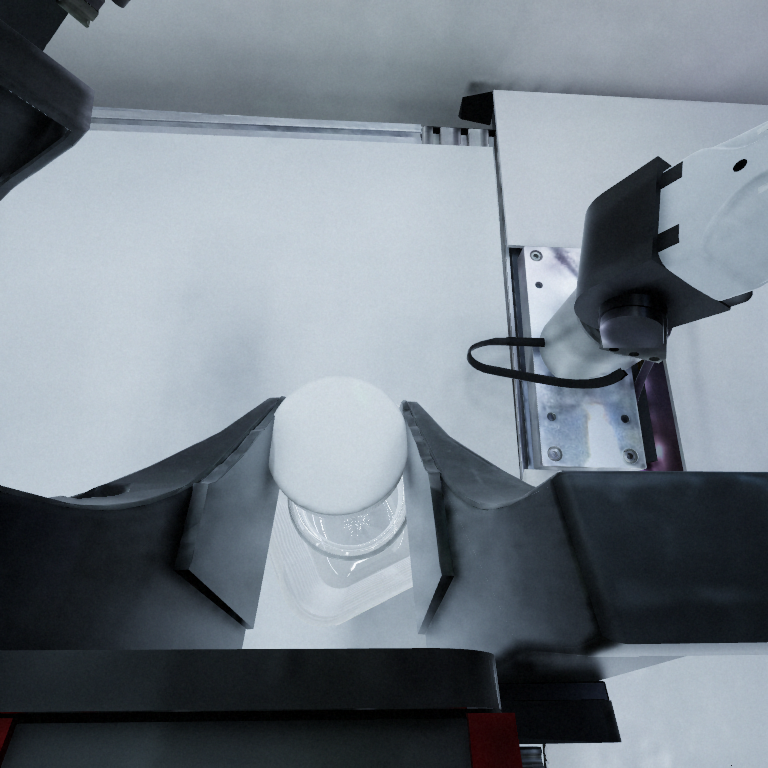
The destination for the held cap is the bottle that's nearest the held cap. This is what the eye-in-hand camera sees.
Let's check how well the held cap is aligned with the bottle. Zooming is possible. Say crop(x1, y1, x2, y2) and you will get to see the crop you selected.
crop(150, 250, 500, 600)
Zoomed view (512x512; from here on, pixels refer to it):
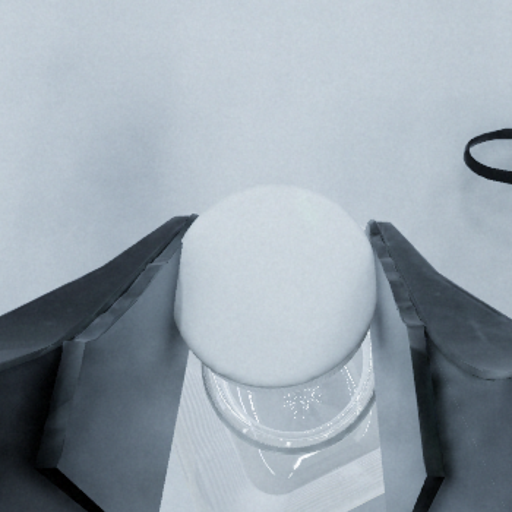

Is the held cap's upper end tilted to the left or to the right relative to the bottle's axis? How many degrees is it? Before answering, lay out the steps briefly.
Leading end at (277, 293)
10 mm back along its center line: (275, 281)
If it were straight, that would be at (275, 283)
The difference has a component of 0.5 px to the left
At about 5.36 px/mm, that's 0.5 / 5.36 = 0.1 mm
Its upper end leans asin(0.1 / 10) = 1° that way, so its leading end points to the right
Answer: 1° left

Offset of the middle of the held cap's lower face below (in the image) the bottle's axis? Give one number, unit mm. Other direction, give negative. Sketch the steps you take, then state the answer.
Leading end at (277, 293), bottle at (292, 351)
Gap along the axis ≈ 6.8 mm
Pushed straight on, it lands at (279, 299)
Its miss has a component of 52.0 px toward the top of the picture
Scale that way ≈ 4.85 px/mm
Offset = 52.0 / 4.85 = 10.7 mm
Answer: -10.7

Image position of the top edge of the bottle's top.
(294, 267)

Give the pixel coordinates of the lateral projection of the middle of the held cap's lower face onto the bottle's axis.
(291, 347)
